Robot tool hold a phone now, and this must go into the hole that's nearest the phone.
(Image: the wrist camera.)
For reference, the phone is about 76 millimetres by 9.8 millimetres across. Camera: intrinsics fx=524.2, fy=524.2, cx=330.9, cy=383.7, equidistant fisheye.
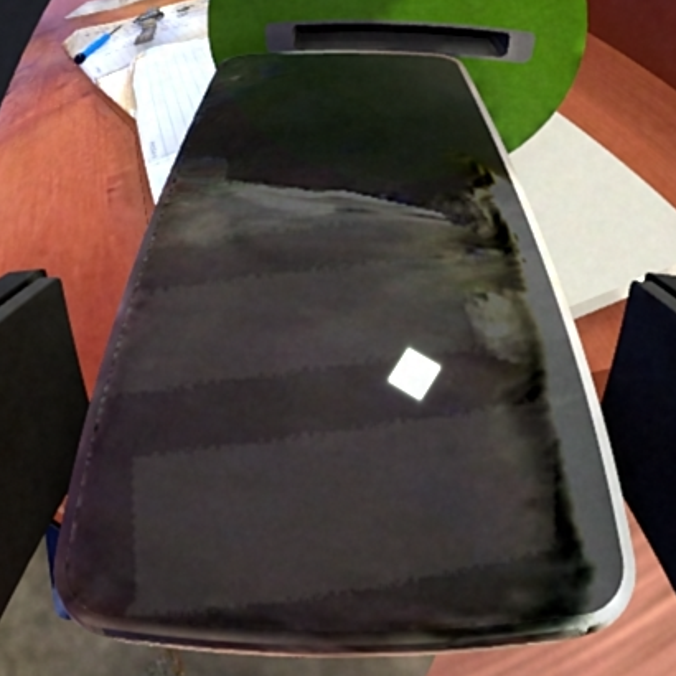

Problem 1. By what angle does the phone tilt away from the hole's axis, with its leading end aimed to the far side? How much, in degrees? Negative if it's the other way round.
0.8
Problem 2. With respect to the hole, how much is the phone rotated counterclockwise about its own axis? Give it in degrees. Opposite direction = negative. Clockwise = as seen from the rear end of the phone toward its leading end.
-0.6
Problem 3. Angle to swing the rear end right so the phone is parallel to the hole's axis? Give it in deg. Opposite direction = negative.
0.6
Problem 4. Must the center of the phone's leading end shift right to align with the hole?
Yes
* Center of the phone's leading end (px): x=340, y=62
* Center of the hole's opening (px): x=403, y=37
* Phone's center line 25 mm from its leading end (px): x=341, y=93
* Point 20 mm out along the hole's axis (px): x=410, y=57
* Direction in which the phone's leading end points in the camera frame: [0.01, -0.84, 0.55]
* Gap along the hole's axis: 20.2 mm
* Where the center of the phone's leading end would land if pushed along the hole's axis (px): x=339, y=41
